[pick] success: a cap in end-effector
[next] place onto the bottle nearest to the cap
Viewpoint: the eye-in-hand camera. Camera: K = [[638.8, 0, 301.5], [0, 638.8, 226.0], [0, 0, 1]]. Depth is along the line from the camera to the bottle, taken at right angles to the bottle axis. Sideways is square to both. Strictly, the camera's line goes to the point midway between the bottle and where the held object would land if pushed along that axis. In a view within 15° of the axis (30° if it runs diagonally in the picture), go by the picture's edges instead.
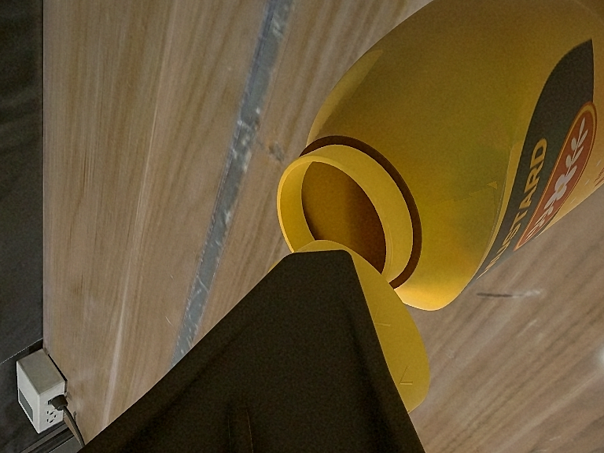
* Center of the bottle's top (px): [329, 228]
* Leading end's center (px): [358, 325]
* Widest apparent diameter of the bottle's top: 156 px
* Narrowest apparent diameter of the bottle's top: 101 px
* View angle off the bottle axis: 49.8°
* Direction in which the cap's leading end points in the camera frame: [0.77, -0.43, 0.46]
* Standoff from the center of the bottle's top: 11.8 mm
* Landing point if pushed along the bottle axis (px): [391, 300]
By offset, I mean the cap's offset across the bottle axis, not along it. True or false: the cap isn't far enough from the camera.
True
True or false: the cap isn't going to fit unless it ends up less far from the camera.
False
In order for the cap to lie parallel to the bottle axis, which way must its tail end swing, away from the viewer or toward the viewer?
Toward
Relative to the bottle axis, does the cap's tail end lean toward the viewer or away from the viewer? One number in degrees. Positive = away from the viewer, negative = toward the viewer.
10.4
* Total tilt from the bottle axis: 10.5°
